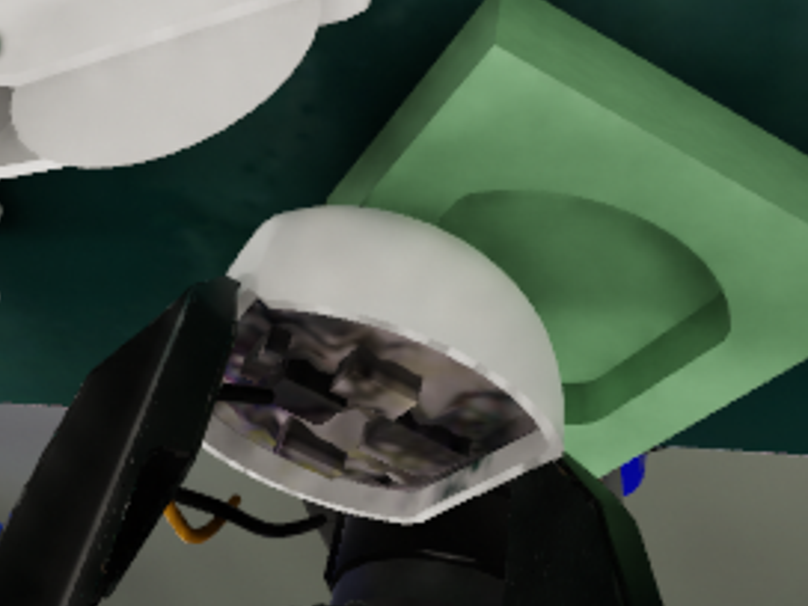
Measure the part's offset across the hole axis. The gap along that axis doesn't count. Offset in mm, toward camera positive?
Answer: 8.2 mm

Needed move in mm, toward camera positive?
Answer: -8.2 mm

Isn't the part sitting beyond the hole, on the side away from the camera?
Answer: No

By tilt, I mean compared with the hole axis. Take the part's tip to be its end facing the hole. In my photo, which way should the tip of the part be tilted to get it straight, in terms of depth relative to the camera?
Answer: Away from the camera

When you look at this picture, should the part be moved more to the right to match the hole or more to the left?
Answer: right

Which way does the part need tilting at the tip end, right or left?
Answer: Left
